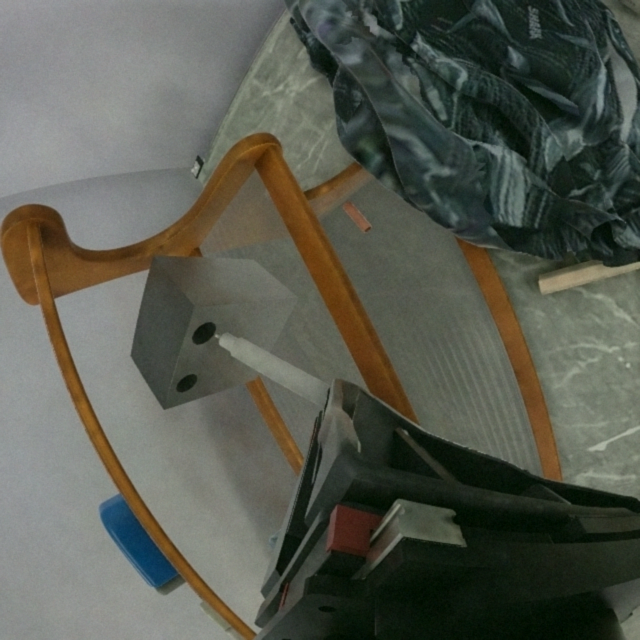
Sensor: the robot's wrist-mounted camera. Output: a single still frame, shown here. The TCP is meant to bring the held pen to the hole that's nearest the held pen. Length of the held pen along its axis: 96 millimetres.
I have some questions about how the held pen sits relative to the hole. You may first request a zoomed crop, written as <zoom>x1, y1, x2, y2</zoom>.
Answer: <zoom>180, 290, 290, 400</zoom>
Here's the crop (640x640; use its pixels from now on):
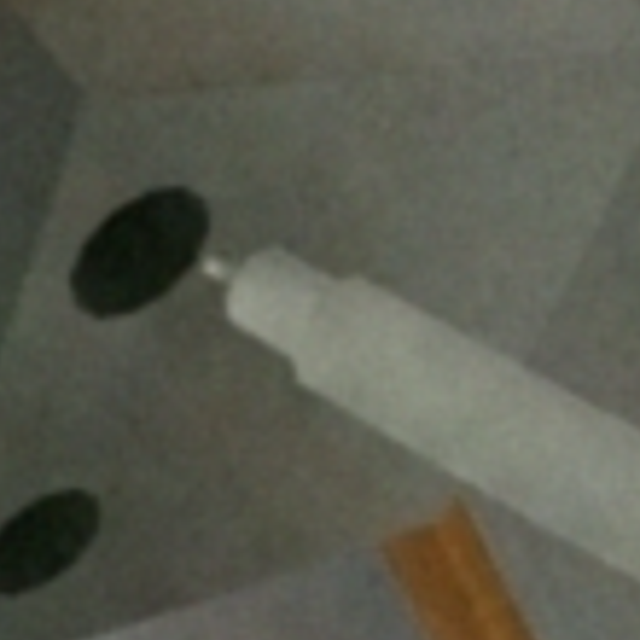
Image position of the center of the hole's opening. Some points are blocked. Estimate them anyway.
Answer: (141, 253)
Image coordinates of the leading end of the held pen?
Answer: (208, 257)
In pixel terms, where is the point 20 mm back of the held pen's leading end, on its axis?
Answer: (388, 363)
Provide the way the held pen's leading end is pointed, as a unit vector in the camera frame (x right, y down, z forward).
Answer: [-0.86, -0.40, 0.32]
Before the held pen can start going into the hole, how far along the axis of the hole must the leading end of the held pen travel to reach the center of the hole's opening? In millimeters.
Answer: 2 mm
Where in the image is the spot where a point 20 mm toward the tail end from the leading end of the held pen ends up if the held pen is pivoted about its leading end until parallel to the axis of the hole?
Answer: (348, 414)
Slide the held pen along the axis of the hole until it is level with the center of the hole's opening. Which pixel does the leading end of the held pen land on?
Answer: (195, 242)
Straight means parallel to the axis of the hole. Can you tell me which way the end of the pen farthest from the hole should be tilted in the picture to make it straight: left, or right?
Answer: Left
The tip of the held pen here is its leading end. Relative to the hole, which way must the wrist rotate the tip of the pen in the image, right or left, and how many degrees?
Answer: Right, 14.8 degrees
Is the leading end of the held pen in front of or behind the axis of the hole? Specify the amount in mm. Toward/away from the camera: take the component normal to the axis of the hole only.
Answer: 4 mm behind
